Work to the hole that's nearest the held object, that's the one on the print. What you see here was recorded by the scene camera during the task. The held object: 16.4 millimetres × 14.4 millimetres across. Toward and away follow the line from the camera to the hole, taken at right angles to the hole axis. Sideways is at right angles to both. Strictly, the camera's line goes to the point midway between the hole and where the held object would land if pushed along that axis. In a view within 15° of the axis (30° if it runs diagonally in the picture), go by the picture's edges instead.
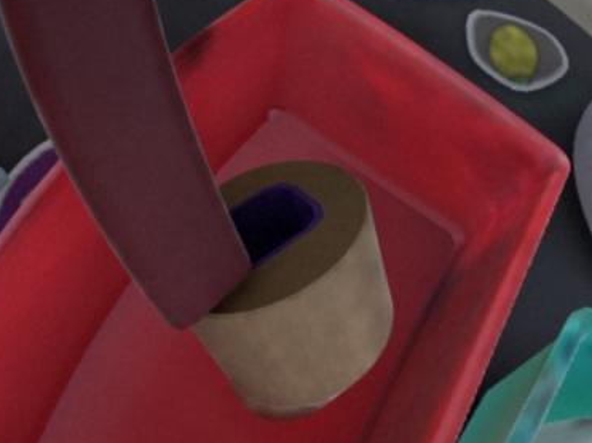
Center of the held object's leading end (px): (197, 279)
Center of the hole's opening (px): (259, 224)
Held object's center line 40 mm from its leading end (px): (83, 30)
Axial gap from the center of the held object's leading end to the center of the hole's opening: 1 mm
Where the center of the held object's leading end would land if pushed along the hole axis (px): (199, 282)
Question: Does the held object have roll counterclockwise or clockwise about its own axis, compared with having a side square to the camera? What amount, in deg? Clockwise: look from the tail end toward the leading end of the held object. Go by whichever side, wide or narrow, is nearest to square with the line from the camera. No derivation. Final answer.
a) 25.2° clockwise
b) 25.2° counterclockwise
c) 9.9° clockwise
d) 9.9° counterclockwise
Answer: d
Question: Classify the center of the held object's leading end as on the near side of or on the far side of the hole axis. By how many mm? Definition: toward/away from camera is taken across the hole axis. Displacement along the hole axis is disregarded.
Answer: Near side, 6 mm
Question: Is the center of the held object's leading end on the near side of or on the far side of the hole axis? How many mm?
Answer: Near side, 6 mm
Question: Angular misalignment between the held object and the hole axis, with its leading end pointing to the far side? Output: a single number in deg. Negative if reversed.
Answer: 1.3
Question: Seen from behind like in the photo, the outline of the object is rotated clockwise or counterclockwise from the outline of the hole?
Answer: counterclockwise
